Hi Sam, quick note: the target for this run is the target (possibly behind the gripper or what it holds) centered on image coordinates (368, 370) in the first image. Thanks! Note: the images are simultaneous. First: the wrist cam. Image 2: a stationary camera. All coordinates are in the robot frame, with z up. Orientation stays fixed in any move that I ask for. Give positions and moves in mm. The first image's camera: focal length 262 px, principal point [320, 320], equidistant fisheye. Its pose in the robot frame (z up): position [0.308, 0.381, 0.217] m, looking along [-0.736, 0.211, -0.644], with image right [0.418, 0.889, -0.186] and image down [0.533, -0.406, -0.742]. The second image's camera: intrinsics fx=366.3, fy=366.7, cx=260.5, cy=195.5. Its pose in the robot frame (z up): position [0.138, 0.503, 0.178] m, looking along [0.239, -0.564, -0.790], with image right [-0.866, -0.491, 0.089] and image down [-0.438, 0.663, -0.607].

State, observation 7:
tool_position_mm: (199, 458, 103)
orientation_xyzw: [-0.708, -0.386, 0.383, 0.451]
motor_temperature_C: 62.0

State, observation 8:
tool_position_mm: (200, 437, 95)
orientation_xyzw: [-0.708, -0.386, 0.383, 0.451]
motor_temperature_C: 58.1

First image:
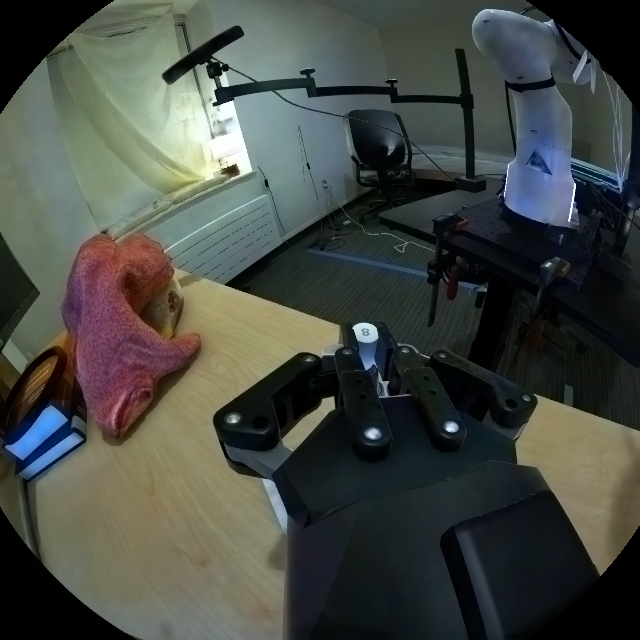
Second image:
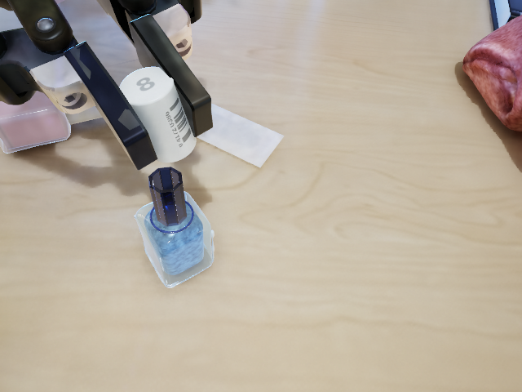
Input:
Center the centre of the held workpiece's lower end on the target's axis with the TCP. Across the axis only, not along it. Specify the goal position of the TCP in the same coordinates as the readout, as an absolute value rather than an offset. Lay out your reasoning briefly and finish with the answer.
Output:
Now at (200, 437, 95)
Move by (1, 6, 0)
x: 200 + 1 = 201
y: 437 + 6 = 443
z: 95 + 0 = 95
So: (201, 443, 95)

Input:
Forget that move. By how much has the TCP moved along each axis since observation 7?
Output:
(1, -21, -8)

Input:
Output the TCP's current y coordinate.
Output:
437 mm

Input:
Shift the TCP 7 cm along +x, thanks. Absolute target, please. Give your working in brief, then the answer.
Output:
Now at (200, 437, 95)
Move by (70, 0, 0)
x: 200 + 70 = 270
y: 437 + 0 = 437
z: 95 + 0 = 95
So: (270, 437, 95)

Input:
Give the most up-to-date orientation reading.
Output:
[-0.708, -0.386, 0.383, 0.451]
